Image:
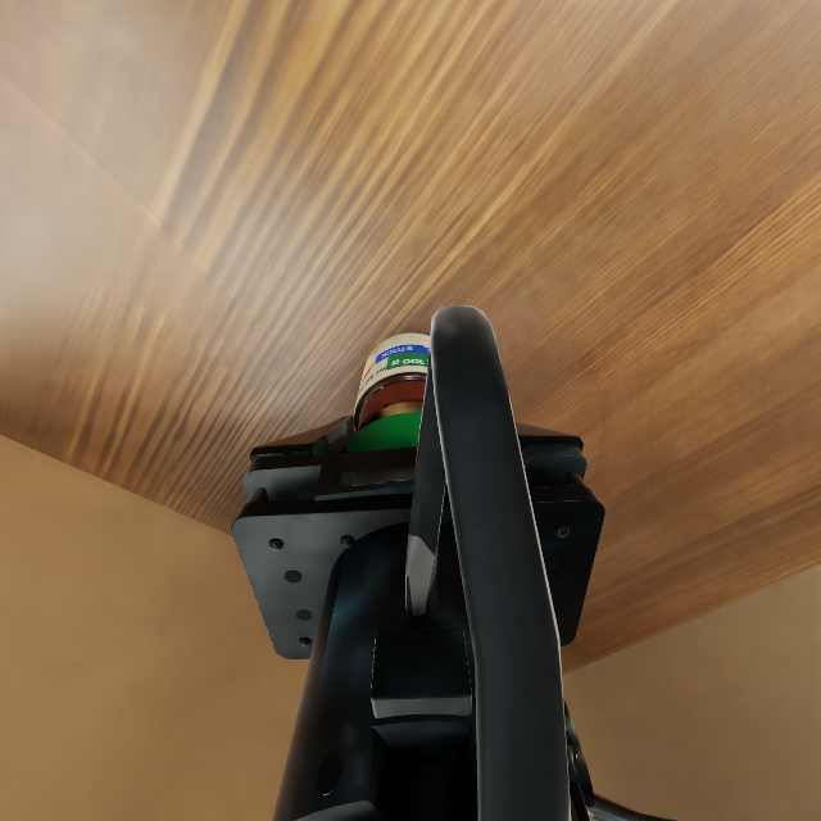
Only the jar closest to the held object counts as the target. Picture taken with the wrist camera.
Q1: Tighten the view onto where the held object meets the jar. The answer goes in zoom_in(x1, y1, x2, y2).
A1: zoom_in(320, 350, 540, 570)
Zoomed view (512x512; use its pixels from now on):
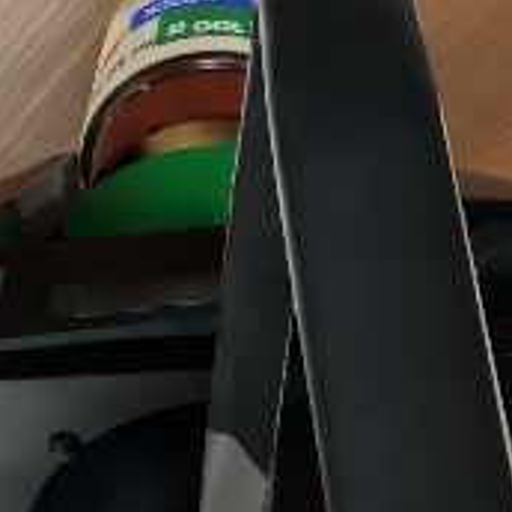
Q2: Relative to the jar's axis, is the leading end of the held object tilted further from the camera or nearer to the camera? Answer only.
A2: nearer
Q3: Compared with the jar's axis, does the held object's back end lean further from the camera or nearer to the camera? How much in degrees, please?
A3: 13 deg further
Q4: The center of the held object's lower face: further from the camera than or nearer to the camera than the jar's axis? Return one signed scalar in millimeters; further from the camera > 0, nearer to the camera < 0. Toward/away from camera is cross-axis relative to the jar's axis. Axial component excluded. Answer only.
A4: -1
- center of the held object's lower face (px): [221, 252]
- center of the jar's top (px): [216, 226]
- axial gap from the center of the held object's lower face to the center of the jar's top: 10 mm
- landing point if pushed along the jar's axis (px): [220, 224]
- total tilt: 13 deg
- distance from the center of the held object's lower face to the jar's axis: 1 mm
